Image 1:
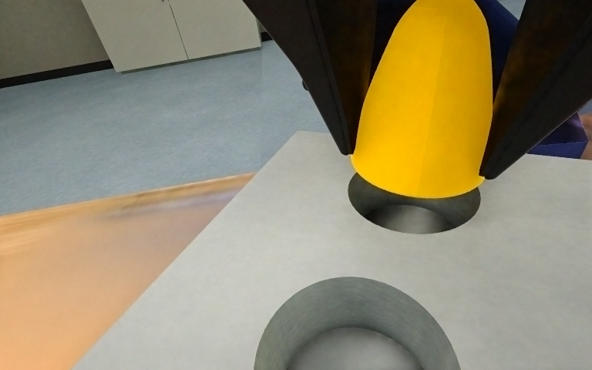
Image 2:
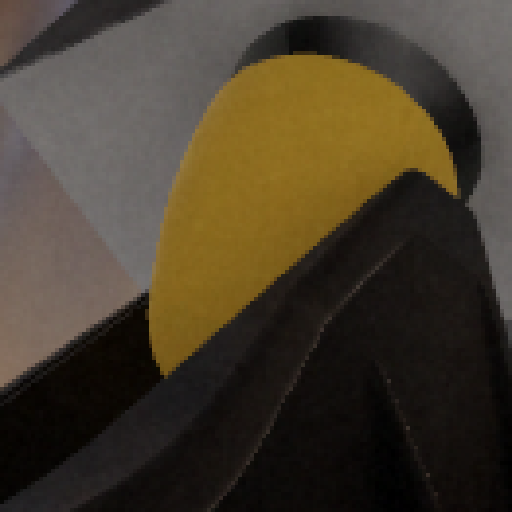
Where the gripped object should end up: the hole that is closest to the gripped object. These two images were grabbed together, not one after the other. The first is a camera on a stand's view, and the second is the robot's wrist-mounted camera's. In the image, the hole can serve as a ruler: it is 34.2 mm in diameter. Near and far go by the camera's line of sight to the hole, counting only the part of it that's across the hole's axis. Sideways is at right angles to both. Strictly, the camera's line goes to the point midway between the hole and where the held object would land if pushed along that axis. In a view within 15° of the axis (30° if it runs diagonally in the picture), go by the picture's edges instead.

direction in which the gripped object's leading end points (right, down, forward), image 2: [0.29, -0.45, 0.84]
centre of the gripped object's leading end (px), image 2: (327, 173)
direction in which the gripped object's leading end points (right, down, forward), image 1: [0.07, 0.81, 0.58]
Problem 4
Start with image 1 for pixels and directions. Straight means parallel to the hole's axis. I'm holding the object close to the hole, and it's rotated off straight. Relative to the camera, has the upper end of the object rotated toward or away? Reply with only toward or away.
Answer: away
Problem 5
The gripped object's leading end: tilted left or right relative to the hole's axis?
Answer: left
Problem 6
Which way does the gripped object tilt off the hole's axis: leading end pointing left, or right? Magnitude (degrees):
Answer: left, 4°
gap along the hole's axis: 9.2 mm
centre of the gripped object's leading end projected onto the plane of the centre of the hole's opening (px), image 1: (411, 188)
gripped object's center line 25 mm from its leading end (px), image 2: (249, 297)
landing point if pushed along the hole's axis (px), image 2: (352, 132)
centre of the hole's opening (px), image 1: (410, 188)
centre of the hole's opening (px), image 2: (350, 134)
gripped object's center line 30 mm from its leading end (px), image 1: (437, 34)
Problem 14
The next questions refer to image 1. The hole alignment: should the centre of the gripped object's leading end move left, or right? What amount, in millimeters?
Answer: left, 0.4 mm
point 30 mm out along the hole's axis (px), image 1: (420, 82)
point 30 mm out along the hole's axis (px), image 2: (258, 286)
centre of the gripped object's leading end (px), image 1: (414, 160)
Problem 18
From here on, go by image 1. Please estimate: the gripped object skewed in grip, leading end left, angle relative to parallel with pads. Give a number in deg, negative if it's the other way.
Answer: -1
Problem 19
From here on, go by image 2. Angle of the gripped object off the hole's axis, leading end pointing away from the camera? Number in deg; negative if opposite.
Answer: 5
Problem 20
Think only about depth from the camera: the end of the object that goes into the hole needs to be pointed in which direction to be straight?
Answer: Toward the camera
